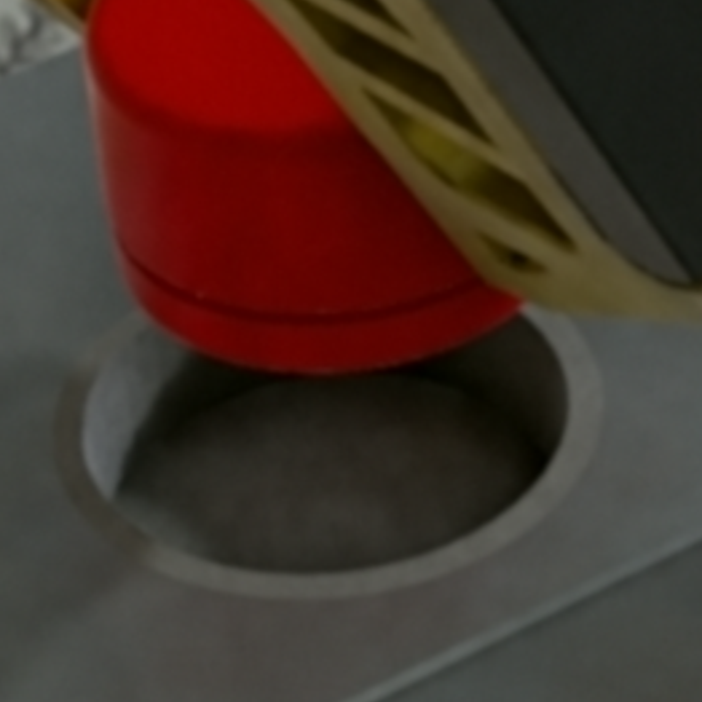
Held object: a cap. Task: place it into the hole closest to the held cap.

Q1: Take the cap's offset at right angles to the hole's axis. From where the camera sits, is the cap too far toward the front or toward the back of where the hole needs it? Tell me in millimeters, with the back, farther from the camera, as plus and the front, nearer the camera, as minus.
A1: +5.4 mm
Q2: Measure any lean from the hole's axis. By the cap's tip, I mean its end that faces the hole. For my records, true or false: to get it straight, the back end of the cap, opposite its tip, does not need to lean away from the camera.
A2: False
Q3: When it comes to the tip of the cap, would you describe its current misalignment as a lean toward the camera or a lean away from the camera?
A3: Away
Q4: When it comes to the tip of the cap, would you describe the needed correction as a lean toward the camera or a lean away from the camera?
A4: Toward
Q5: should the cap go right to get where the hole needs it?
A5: no
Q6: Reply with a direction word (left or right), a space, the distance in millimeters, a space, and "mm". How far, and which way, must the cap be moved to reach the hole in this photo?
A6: left 2.3 mm
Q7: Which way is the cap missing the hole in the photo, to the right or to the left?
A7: It's missing it to the right.
